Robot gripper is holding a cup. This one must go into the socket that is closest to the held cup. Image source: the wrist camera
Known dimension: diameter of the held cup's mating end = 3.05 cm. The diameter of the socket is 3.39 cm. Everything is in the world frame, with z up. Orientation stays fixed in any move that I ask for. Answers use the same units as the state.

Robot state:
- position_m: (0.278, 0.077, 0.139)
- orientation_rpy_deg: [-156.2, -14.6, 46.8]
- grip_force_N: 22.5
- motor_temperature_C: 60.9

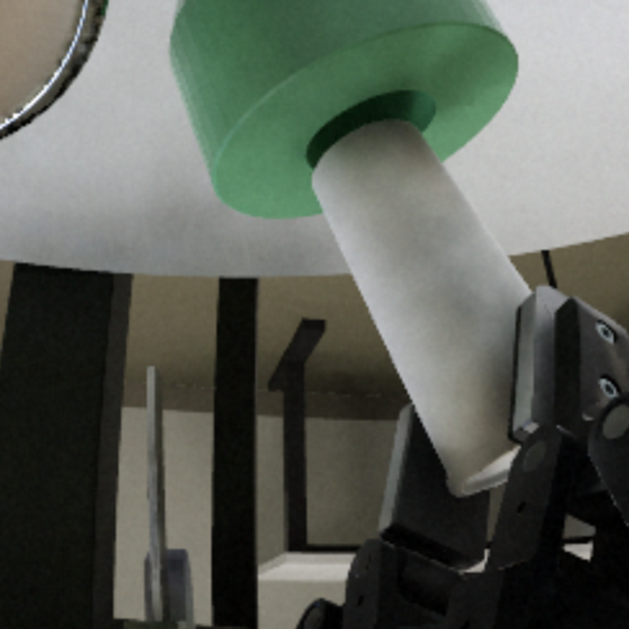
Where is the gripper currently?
(0.278, 0.077, 0.139)
